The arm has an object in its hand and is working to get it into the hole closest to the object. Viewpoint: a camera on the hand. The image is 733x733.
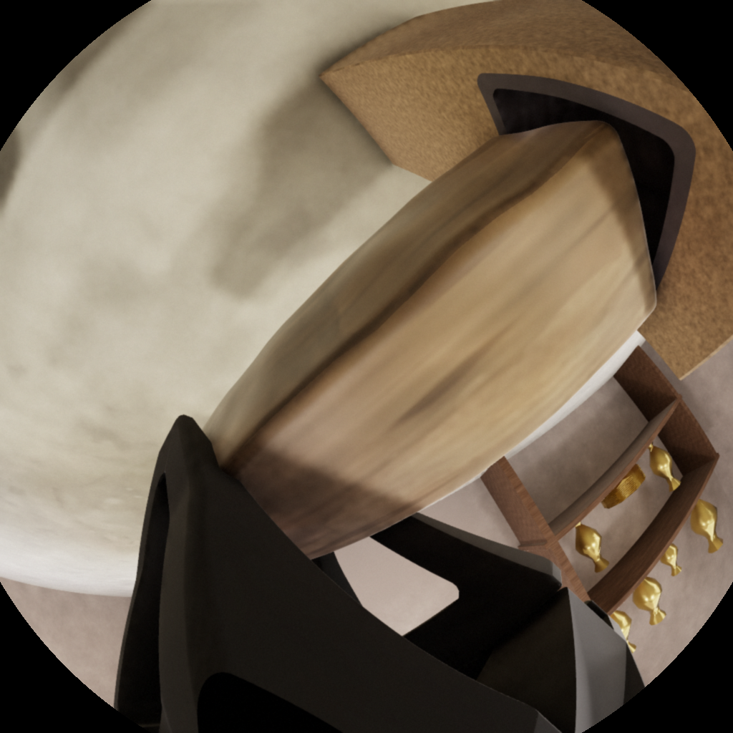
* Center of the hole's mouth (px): (582, 195)
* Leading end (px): (584, 209)
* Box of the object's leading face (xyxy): [493, 116, 660, 308]
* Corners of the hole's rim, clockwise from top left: (487, 84), (680, 146), (636, 304), (531, 222)
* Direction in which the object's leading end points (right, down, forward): [0.72, -0.64, -0.27]
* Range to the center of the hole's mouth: 6.1 cm
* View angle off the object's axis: 54 degrees
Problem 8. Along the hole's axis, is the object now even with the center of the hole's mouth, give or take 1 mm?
Yes
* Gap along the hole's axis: 0.6 mm
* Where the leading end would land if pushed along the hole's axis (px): (586, 208)
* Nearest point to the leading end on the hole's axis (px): (580, 196)
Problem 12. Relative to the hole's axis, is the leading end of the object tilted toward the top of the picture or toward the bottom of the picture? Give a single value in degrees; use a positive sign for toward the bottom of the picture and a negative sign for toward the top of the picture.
0
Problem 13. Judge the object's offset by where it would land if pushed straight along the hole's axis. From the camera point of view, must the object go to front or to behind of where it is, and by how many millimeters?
To front, 1.9 mm
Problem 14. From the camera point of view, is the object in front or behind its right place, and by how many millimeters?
Behind, 1.9 mm
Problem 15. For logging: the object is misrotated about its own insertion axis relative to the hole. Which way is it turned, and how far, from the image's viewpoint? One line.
counterclockwise 23 degrees
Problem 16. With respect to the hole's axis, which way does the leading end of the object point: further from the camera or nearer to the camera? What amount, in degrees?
0 degrees
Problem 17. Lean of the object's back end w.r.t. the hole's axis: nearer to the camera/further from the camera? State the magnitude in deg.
0 degrees
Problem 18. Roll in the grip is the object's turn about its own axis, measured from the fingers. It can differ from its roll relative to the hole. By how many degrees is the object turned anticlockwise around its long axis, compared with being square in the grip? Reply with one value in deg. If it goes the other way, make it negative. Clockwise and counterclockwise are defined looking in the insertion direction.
16
